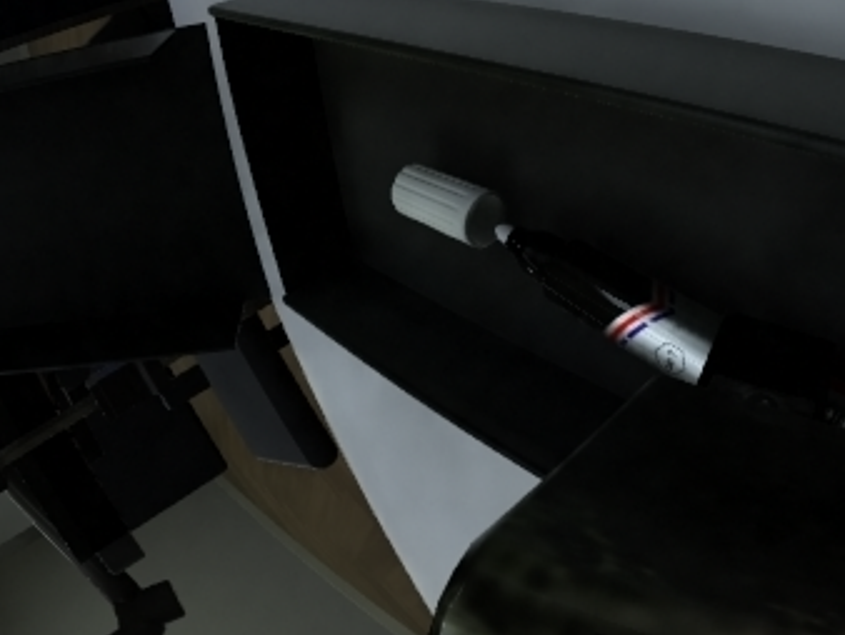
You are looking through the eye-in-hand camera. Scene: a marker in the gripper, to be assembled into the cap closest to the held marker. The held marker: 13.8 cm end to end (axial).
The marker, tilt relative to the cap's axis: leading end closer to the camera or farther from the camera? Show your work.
If it were straight, the marker would be seen about 50° from end-on
It's seen about 55° from end-on
Its tail end leans 55 - 50 = 5° farther from the camera, so its leading end points closer to the camera
Answer: closer
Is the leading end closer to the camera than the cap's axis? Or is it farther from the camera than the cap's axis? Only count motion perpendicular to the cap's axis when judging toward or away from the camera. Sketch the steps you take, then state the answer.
Leading end at (496, 227), cap at (486, 220)
Gap along the axis ≈ 2.3 mm
Pushed straight in, it lands at (489, 224)
Its miss has a component of 4.5 px farther from the camera
Scale that way ≈ 2.85 px/mm
Offset = 4.5 / 2.85 = 1.6 mm
Answer: farther
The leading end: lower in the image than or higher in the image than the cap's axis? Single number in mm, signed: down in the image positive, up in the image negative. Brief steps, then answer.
Leading end at (496, 227), cap at (486, 220)
Gap along the axis ≈ 2.3 mm
Pushed straight in, it lands at (489, 224)
Its miss has a component of 3.2 px down in the image
Scale that way ≈ 4.35 px/mm
Offset = 3.2 / 4.35 = 0.7 mm
Answer: 0.7
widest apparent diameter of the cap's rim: 50 px
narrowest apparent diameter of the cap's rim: 33 px
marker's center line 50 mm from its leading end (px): (676, 335)
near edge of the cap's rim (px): (471, 213)
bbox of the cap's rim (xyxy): [468, 195, 504, 244]
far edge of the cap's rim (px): (502, 226)
